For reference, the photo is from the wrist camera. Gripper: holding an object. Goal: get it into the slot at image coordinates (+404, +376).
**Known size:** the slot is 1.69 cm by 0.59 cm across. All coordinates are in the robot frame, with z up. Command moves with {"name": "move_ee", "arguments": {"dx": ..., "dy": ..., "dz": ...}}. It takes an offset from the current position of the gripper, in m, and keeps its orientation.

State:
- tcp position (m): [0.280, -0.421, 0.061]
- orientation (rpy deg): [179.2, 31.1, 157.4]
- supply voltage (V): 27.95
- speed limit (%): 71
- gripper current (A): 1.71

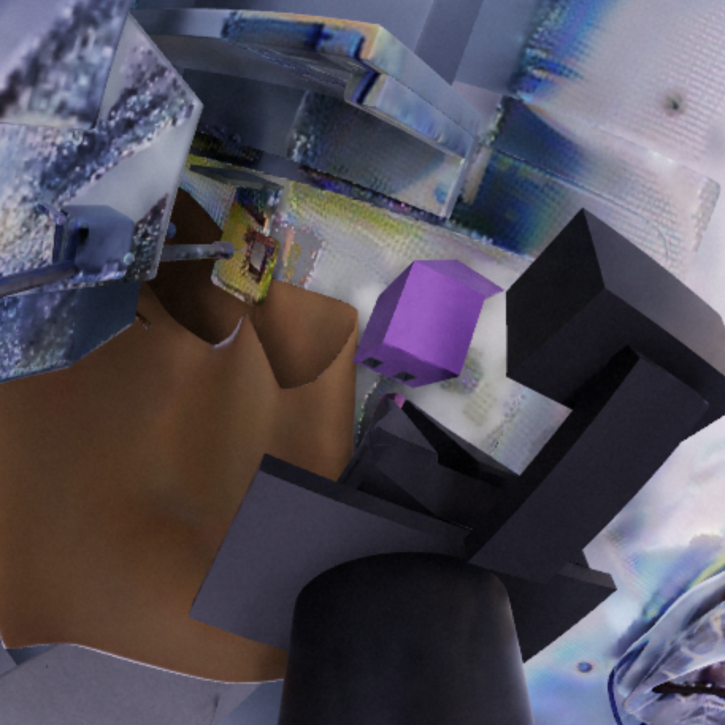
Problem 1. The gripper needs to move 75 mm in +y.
{"name": "move_ee", "arguments": {"dx": 0.000, "dy": 0.075, "dz": 0.000}}
